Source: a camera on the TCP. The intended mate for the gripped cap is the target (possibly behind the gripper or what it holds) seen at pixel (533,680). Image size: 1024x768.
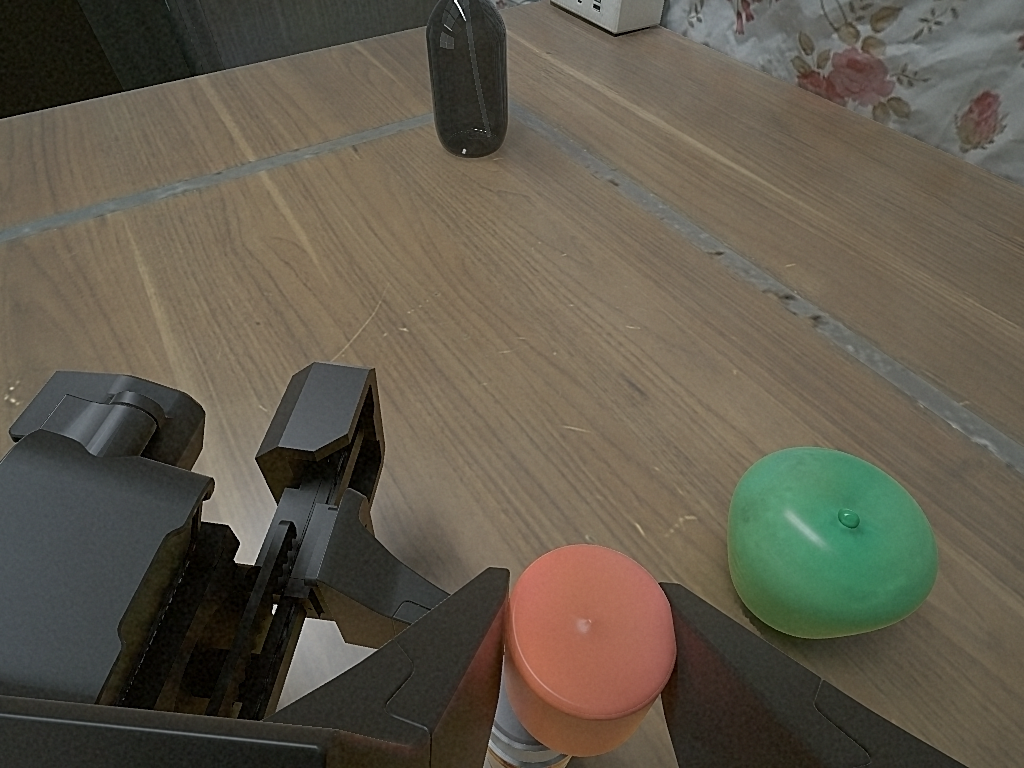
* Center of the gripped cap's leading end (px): [576, 670]
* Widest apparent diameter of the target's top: 135 px
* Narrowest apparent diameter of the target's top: 120 px
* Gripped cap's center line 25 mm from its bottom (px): [591, 620]
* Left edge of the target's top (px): [473, 680]
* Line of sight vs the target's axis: 12°
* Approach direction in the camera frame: [0.00, 0.64, 0.77]
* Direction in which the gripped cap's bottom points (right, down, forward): [-0.01, 0.69, 0.72]
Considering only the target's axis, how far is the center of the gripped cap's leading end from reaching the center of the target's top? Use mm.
Can't tell exactly from nearly end-on: about 3 to 17 mm. A side view would help.
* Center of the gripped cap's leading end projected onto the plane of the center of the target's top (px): [571, 684]
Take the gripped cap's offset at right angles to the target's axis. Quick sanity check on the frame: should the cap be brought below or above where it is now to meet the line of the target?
Above
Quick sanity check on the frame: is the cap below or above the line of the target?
Below
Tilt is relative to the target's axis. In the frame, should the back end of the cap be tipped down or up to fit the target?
down
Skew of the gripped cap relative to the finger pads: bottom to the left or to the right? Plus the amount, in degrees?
0°
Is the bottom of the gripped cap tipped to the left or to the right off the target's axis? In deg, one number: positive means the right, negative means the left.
-1
